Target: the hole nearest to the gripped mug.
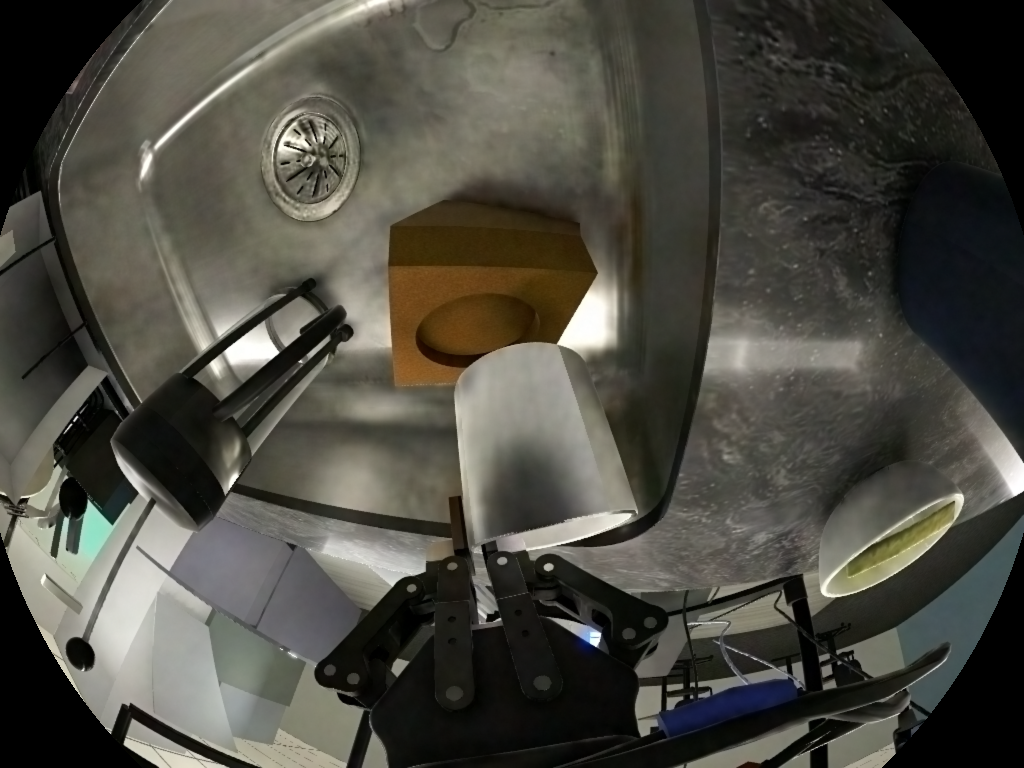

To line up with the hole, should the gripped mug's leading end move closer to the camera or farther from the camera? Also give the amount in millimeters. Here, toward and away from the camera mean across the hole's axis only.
Farther, 0.5 mm

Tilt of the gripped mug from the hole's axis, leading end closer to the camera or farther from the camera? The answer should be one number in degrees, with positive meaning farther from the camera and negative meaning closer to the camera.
5

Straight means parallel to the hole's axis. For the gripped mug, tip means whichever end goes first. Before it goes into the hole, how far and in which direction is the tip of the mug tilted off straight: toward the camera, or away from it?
5° away from the camera

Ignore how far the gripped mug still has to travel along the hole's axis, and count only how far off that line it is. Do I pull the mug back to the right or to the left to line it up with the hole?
left

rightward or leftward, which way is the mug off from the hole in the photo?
rightward
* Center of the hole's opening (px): (478, 335)
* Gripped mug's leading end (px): (521, 381)
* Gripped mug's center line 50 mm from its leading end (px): (539, 463)
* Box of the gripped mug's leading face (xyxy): [456, 340, 582, 413]
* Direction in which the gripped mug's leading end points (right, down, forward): [-0.17, -0.83, 0.52]
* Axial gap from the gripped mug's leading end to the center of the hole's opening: 37.7 mm
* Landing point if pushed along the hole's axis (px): (509, 328)
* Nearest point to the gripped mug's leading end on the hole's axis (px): (487, 388)
